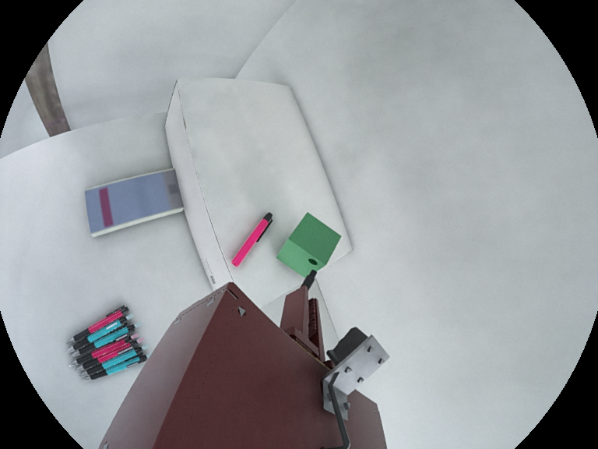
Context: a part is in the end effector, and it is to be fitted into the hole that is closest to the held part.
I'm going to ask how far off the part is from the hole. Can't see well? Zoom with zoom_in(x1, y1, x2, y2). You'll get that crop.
zoom_in(280, 220, 380, 320)
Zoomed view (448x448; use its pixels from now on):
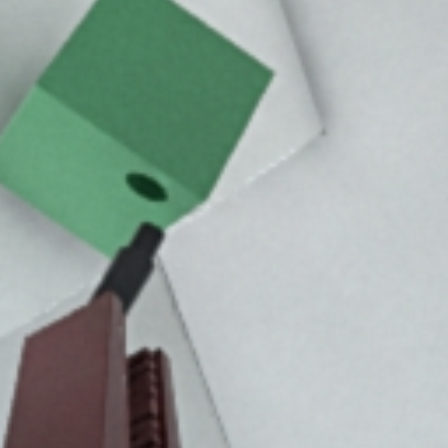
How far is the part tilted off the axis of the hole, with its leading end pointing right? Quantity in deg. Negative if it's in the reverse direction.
0
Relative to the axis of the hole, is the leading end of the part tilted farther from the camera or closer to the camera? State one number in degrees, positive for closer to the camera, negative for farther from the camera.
-8
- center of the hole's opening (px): (146, 187)
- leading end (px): (152, 231)
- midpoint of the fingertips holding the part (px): (97, 351)
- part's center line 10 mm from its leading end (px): (134, 263)
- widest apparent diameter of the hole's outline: 48 px
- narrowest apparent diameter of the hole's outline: 22 px
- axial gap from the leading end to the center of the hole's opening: 0.92 cm
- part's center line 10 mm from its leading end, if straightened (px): (132, 265)
